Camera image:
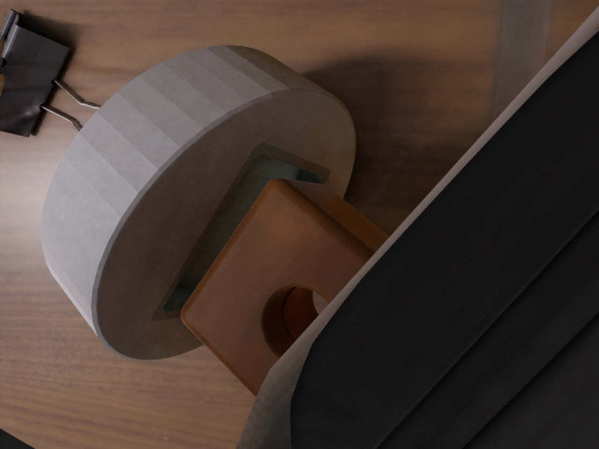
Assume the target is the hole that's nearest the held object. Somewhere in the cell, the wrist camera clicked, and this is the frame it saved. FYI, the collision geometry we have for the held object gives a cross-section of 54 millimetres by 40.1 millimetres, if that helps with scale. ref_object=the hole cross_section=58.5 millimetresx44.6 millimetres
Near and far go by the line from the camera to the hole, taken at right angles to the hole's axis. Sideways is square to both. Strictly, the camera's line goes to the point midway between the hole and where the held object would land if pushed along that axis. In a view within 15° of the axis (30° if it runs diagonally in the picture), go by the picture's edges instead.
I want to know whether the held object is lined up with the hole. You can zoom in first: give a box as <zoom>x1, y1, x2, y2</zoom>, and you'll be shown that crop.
<zoom>50, 80, 400, 430</zoom>
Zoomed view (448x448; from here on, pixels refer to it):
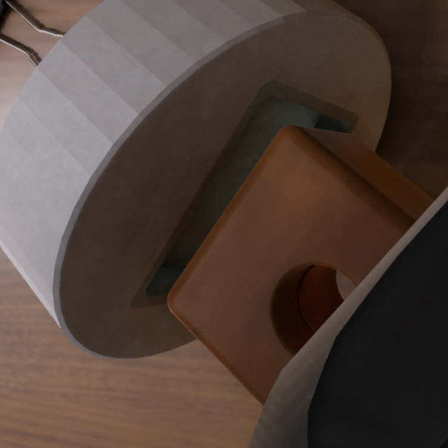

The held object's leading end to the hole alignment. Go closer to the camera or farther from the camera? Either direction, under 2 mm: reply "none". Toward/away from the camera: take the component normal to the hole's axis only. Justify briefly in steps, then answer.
Leading end at x=258, y=208, hole at x=255, y=204
Gap along the axis ≈ 4.3 mm
Pushed straight in, it lands at x=247, y=198
Its miss has a component of 8.9 px closer to the camera
Scale that way ≈ 1.84 px/mm
Offset = 8.9 / 1.84 = 4.8 mm
=> Farther

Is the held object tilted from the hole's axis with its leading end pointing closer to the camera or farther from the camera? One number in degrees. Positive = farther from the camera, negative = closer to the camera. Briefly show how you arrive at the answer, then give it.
Leading end at x=258, y=208
20 mm back along its center line: x=316, y=260
If it were straight, that would be at x=313, y=258
The difference has a component of 4.4 px farther from the camera
At about 1.42 px/mm, that's 4.4 / 1.42 = 3.1 mm
Its back end leans asin(3.1 / 20) = 9° that way, so its leading end points closer to the camera
=> -9

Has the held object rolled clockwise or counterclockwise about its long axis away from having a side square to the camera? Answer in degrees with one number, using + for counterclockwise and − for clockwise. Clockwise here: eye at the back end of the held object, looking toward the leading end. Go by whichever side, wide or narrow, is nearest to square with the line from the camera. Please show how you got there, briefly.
Across its leading end, its midline runs from x=205, y=284 to x=316, y=125
Square to the camera, that would run from x=188, y=286 to x=326, y=133
So it's rolled about 21° counterclockwise
=> 21

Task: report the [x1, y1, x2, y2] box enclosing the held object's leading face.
[159, 119, 343, 300]

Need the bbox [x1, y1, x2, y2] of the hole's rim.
[140, 93, 351, 298]

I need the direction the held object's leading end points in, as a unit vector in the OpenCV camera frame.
[-0.73, -0.62, 0.27]

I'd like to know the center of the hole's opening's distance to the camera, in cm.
15.2 cm

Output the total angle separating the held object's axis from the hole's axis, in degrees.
9°
